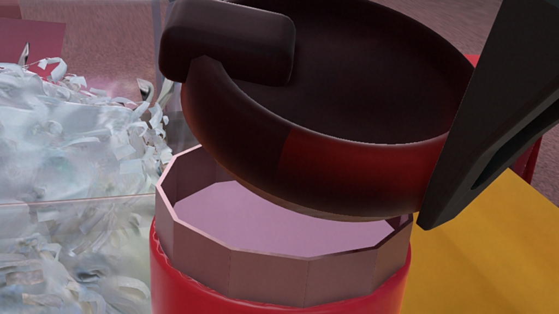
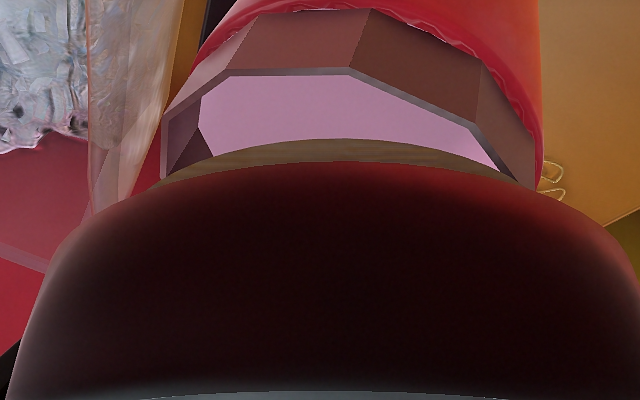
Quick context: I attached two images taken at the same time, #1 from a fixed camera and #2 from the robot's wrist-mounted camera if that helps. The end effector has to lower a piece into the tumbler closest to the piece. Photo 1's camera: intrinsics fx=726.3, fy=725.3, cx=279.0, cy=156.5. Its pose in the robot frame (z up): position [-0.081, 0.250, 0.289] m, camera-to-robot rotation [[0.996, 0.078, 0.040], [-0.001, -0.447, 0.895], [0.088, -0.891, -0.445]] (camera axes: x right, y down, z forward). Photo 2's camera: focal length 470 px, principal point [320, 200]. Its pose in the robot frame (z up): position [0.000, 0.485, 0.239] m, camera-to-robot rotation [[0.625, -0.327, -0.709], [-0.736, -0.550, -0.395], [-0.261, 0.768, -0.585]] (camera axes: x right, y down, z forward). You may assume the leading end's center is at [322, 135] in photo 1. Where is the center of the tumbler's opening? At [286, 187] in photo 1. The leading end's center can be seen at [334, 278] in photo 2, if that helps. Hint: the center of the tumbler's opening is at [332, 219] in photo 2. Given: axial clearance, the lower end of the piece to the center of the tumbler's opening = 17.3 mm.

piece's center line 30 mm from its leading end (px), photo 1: [349, 48]
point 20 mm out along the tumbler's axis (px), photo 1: [293, 126]
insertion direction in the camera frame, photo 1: [-0.09, 0.89, 0.45]
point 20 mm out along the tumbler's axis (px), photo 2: [305, 305]
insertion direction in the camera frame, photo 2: [0.26, -0.77, 0.58]
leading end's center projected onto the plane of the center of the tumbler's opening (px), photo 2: [355, 201]
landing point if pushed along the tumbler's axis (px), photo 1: [316, 186]
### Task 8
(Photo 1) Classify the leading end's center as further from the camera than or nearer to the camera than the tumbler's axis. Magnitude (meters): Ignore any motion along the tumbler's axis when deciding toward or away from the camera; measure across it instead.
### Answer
further, 0.002 m
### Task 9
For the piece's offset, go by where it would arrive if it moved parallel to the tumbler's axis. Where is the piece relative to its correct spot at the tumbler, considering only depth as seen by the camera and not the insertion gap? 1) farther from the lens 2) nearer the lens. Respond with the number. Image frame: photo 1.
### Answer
1
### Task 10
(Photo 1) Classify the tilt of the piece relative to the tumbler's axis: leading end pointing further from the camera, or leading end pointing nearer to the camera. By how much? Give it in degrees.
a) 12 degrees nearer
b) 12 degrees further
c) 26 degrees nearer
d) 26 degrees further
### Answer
b
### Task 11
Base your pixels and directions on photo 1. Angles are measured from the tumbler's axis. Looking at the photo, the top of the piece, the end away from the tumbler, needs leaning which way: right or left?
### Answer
left
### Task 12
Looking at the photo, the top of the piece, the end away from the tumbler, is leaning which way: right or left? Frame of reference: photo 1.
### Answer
right
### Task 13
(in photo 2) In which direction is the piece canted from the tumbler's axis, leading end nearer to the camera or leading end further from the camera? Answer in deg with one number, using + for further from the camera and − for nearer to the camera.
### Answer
-1
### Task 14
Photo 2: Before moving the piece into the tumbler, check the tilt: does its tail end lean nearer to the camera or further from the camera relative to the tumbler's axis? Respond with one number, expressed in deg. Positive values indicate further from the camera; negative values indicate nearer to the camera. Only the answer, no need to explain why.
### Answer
1
